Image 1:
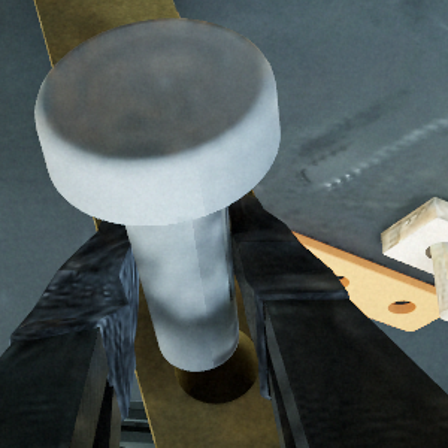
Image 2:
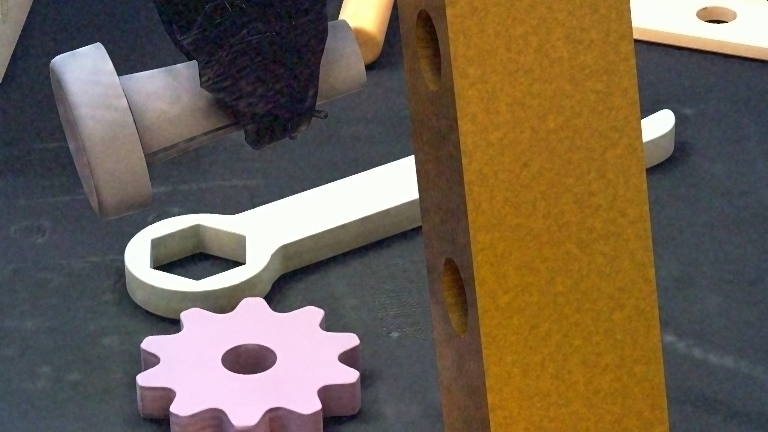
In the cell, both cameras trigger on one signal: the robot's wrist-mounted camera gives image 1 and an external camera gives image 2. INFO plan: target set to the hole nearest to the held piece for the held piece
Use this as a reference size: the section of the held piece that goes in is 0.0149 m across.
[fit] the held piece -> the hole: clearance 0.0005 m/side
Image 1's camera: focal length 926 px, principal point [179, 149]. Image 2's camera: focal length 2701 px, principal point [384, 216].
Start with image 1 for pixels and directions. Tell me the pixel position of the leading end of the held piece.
[199, 337]

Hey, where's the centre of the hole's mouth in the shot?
[216, 363]

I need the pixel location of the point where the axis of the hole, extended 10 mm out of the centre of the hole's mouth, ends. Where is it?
[212, 338]

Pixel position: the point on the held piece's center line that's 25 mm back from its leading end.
[181, 240]

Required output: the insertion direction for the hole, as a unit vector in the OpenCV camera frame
[0.11, 0.62, 0.78]

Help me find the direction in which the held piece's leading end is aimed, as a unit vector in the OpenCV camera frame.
[0.12, 0.73, 0.67]

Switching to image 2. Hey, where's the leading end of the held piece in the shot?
[354, 53]

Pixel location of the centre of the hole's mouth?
[428, 49]

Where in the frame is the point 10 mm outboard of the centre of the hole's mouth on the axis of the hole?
[378, 57]

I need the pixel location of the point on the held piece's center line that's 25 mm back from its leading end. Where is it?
[229, 92]

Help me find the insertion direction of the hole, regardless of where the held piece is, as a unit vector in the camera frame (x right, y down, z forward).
[0.95, -0.17, 0.25]

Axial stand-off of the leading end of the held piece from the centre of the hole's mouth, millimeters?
15.4 mm

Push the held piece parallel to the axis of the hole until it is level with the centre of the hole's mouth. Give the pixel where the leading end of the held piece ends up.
[431, 41]

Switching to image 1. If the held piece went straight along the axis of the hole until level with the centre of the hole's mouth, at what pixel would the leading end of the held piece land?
[206, 376]

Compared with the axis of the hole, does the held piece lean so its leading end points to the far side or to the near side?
Near side

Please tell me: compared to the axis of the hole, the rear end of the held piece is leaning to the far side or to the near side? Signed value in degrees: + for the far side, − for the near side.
9

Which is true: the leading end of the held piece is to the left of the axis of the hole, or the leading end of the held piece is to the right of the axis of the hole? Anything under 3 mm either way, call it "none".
none

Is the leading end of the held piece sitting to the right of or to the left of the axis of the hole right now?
Left

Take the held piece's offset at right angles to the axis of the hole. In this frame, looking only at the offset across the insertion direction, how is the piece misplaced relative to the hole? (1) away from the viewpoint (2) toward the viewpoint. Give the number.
2

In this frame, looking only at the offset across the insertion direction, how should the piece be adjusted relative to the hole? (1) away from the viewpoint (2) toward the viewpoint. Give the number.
1
